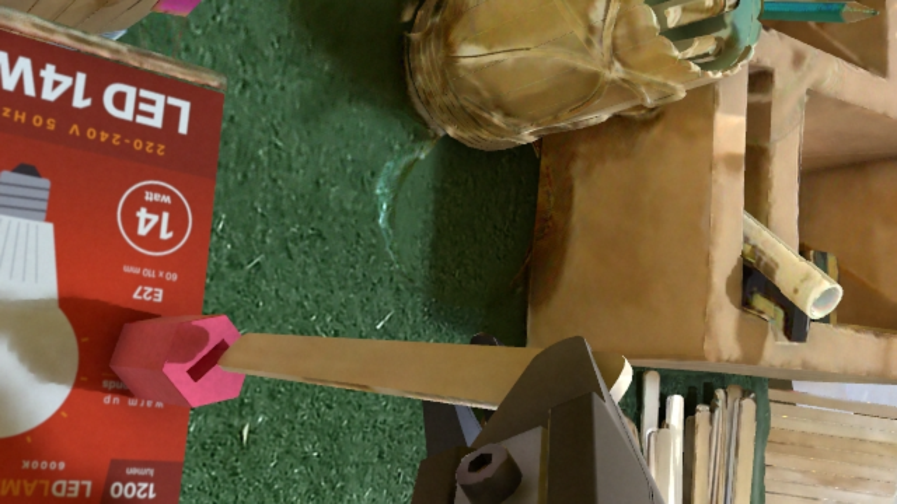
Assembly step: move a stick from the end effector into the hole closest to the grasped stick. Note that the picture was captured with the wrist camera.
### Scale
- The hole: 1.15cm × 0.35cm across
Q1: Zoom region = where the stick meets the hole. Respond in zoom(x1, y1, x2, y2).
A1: zoom(150, 280, 310, 440)
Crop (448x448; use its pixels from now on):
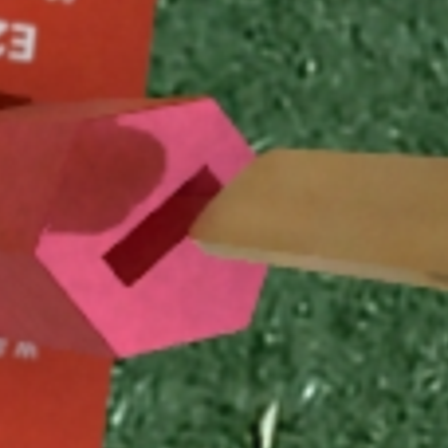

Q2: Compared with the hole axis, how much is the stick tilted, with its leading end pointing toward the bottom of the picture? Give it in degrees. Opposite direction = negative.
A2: -1

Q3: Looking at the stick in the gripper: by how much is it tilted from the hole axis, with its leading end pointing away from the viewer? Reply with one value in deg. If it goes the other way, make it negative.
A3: 1

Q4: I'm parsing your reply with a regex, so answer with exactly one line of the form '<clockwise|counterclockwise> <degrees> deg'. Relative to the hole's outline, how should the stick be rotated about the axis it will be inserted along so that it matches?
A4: clockwise 6 deg

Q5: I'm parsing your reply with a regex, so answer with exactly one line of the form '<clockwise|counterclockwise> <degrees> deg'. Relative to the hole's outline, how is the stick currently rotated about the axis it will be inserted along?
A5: counterclockwise 6 deg

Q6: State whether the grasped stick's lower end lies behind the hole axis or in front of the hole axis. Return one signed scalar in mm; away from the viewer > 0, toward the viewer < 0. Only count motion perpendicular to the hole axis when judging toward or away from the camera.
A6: 1.9

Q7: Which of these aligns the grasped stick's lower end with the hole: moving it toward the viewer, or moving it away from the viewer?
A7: toward

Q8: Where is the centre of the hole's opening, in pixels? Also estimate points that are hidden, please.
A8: (167, 226)

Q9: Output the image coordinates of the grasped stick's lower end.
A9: (227, 201)

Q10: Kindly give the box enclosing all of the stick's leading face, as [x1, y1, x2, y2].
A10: [182, 153, 272, 249]

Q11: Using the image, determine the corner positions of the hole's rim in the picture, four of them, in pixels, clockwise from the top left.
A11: (100, 257), (205, 163), (231, 196), (127, 289)

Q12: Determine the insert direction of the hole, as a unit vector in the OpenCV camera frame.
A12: [-0.58, 0.07, 0.81]

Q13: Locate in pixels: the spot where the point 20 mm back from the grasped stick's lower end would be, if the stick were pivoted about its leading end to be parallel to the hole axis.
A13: (335, 206)

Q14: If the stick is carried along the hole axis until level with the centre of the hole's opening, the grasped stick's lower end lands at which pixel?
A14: (191, 199)
